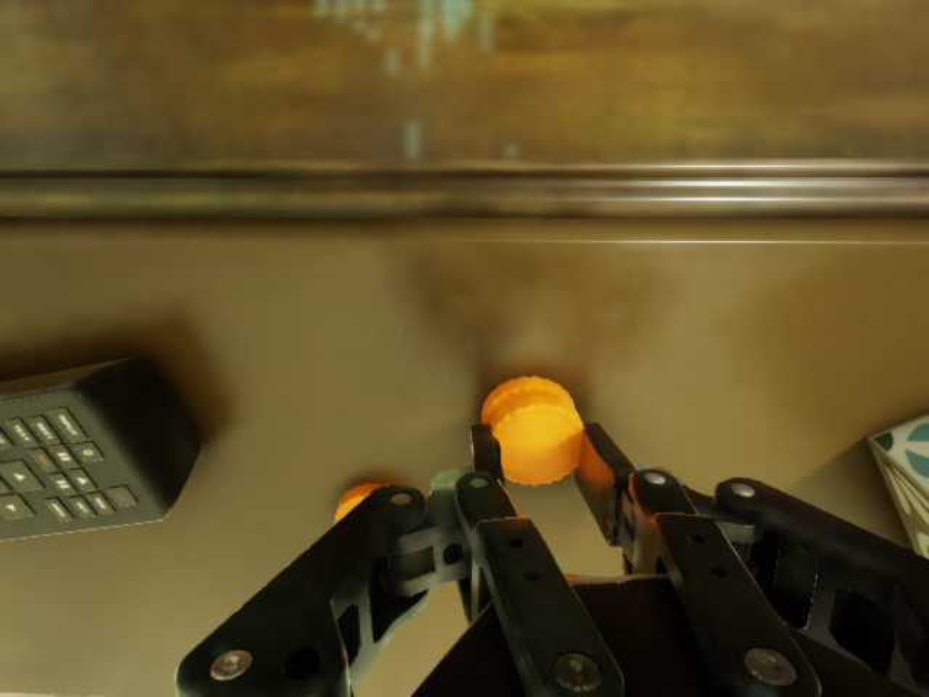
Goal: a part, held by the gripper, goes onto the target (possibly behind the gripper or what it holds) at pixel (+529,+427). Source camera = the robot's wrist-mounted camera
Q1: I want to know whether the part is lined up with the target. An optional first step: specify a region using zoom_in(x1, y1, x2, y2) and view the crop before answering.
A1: zoom_in(410, 330, 630, 550)
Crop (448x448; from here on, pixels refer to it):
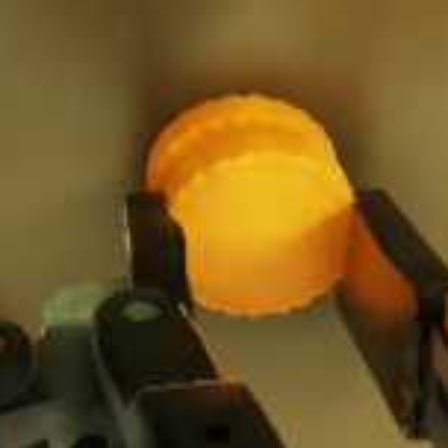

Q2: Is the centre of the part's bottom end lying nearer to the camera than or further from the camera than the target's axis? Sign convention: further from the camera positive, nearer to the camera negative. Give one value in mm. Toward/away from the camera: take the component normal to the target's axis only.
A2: 1.9

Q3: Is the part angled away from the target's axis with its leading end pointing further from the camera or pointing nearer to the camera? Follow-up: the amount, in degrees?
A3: further, 1.7 degrees

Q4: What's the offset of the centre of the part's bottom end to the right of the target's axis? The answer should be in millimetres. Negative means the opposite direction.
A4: 1.3

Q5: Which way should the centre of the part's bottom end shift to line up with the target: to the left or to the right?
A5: left

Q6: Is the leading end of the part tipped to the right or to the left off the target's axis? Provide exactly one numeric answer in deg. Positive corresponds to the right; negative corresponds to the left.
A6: -4.3

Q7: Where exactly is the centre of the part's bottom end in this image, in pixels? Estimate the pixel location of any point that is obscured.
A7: (254, 213)

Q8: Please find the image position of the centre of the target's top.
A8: (244, 198)

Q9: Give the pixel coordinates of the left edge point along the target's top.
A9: (146, 208)

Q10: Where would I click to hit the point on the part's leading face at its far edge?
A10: (263, 288)

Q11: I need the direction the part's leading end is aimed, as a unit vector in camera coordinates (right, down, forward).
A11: [-0.03, -0.45, 0.89]

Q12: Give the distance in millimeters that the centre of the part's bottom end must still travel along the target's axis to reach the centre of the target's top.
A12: 1.9 mm

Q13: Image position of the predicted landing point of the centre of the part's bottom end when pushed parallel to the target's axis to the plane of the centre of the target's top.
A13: (253, 206)

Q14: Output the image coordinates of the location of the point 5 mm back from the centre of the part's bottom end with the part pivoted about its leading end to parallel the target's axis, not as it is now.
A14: (256, 233)
